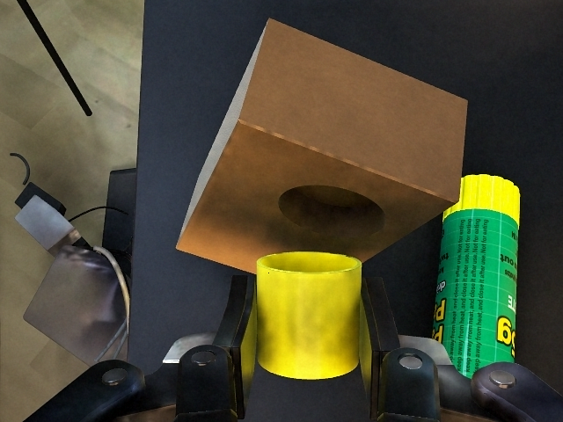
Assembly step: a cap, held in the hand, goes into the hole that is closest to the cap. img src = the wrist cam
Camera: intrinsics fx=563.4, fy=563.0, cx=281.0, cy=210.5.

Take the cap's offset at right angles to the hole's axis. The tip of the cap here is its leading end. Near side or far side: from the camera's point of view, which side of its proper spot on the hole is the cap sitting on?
Near side
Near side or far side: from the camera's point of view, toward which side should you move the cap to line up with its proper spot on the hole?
Far side
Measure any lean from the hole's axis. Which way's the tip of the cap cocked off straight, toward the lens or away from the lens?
Toward
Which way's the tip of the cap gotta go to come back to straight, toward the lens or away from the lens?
Away
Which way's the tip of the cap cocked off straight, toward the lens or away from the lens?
Toward
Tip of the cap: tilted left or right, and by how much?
Left by 10°
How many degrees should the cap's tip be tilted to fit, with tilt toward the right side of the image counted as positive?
10°
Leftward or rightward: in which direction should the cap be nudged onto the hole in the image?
Rightward
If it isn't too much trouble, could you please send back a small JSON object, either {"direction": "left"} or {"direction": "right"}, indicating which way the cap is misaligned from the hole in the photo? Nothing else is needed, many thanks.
{"direction": "left"}
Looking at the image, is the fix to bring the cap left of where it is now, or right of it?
The fix is to bring it right.
